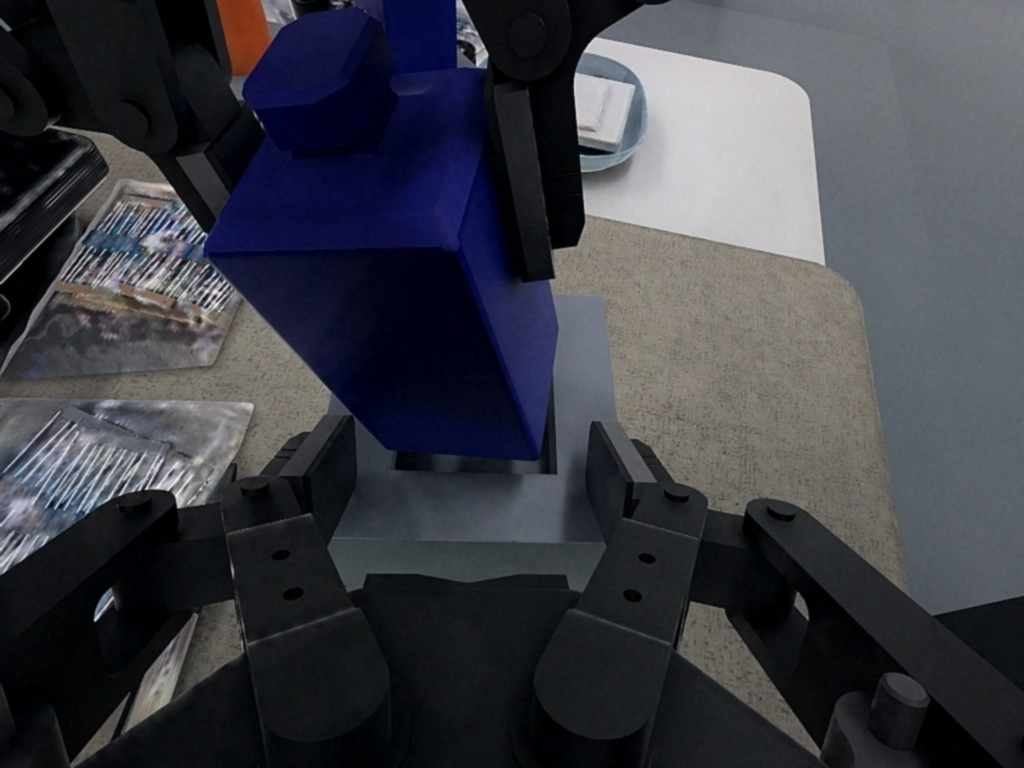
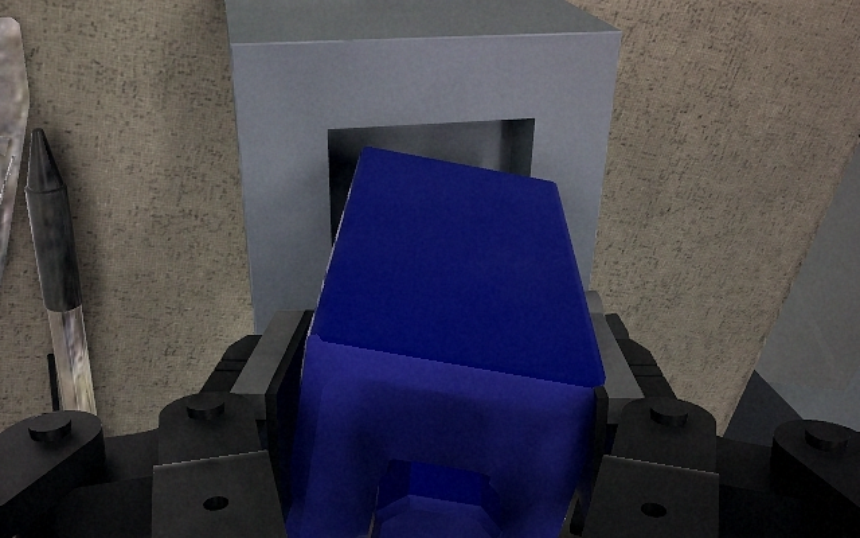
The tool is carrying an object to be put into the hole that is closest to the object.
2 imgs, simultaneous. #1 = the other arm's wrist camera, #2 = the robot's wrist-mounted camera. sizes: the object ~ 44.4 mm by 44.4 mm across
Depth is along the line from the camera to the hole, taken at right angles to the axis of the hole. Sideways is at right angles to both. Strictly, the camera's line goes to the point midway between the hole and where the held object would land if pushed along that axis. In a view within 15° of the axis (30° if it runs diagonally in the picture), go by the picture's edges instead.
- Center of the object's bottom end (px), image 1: (475, 386)
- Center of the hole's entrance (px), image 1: (475, 398)
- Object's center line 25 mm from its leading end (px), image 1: (450, 336)
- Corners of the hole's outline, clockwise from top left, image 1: (403, 330), (551, 337), (558, 475), (384, 470)
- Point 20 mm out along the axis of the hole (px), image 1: (476, 362)
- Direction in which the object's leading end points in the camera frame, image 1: [0.19, 0.51, 0.84]
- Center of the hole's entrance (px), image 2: (431, 220)
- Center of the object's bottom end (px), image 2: (441, 249)
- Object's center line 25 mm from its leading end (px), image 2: (439, 304)
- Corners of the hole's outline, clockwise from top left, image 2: (326, 128), (535, 116), (520, 298), (333, 317)
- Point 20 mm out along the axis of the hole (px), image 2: (452, 257)
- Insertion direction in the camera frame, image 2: [-0.23, -0.46, 0.86]
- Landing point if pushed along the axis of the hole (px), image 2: (430, 229)
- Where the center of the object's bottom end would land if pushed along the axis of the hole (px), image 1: (474, 405)

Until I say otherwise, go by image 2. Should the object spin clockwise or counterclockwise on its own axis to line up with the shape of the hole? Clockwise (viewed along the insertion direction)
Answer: Counterclockwise

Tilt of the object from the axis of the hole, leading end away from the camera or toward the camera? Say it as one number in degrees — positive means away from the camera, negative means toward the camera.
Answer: 7.0

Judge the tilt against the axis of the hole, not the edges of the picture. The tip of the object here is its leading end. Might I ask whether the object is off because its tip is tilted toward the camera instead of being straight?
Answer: No

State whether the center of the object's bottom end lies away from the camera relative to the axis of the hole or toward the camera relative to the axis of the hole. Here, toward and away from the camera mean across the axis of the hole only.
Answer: Away

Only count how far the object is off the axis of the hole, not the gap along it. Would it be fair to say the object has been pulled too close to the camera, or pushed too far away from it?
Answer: pushed

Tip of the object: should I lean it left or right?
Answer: Left.

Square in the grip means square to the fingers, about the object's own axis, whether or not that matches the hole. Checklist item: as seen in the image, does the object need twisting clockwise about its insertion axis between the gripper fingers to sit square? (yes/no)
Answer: No

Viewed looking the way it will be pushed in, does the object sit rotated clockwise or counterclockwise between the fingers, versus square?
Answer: clockwise
